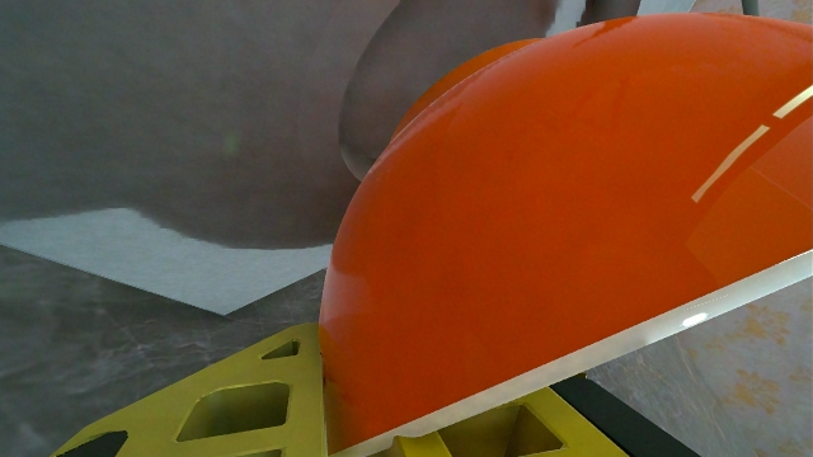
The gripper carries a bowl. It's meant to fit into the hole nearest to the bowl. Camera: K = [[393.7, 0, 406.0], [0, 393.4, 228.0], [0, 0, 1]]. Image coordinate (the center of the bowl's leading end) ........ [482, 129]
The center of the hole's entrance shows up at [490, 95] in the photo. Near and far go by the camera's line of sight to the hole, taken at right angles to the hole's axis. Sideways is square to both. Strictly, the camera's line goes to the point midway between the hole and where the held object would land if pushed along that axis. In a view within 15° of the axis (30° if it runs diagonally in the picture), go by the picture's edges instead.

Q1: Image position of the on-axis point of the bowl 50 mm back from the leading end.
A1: [588, 307]

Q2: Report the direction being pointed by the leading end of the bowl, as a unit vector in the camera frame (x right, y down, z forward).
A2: [-0.36, -0.84, 0.40]

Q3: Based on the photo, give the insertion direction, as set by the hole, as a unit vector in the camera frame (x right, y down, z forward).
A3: [-0.41, -0.82, 0.39]

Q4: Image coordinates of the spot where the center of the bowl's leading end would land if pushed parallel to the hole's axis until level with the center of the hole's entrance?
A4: [467, 107]

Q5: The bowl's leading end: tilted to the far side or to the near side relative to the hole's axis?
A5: Far side

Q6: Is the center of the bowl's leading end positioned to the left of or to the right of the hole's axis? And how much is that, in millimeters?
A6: Left, 6 mm

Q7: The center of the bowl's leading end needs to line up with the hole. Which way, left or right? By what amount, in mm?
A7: Right, 6 mm

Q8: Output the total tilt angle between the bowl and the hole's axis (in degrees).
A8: 3°

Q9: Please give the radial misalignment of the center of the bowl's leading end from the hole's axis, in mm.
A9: 7 mm
